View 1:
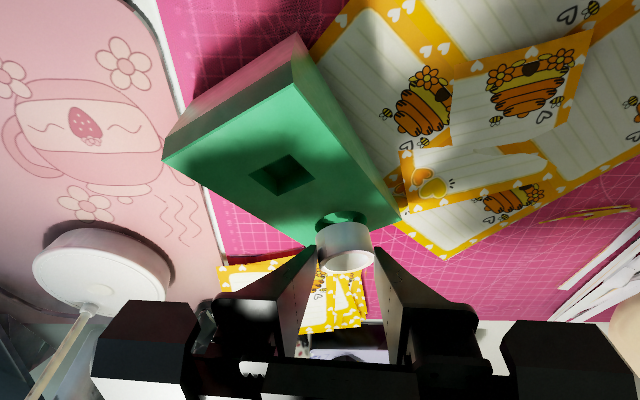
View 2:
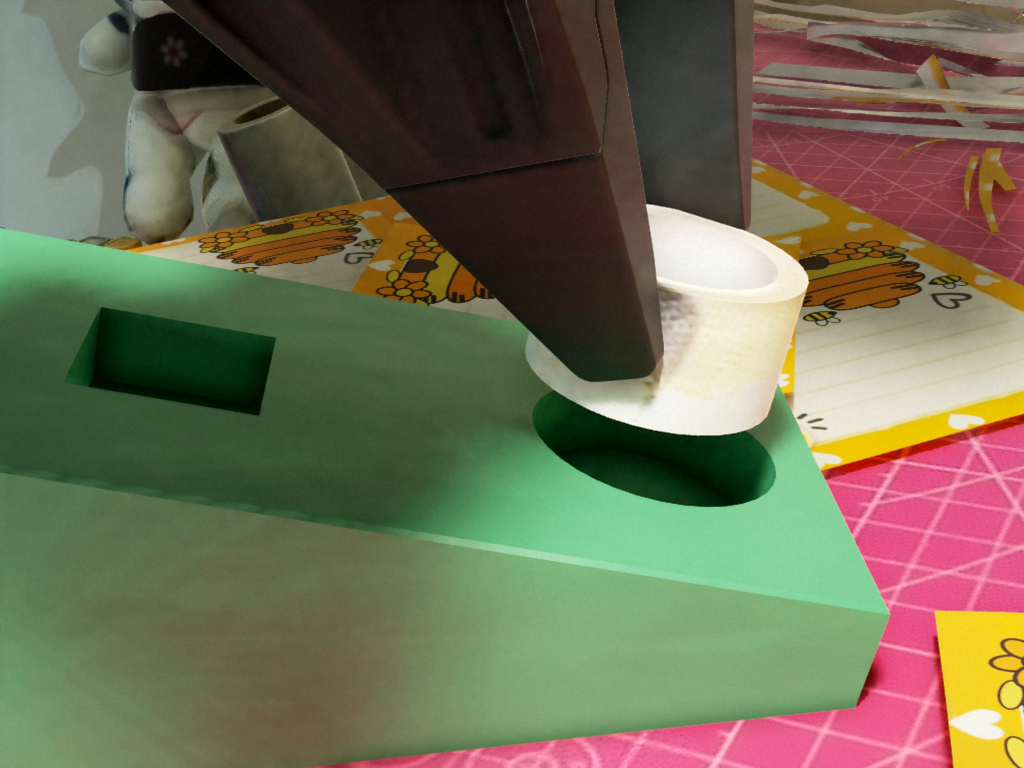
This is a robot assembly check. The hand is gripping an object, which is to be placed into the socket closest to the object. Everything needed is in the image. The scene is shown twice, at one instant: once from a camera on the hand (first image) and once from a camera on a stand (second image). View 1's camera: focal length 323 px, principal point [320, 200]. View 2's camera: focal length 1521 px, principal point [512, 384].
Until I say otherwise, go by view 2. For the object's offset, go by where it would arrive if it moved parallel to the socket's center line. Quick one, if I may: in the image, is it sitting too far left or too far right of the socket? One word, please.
left

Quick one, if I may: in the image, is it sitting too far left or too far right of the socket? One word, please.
left

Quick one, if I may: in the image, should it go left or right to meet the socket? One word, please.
right
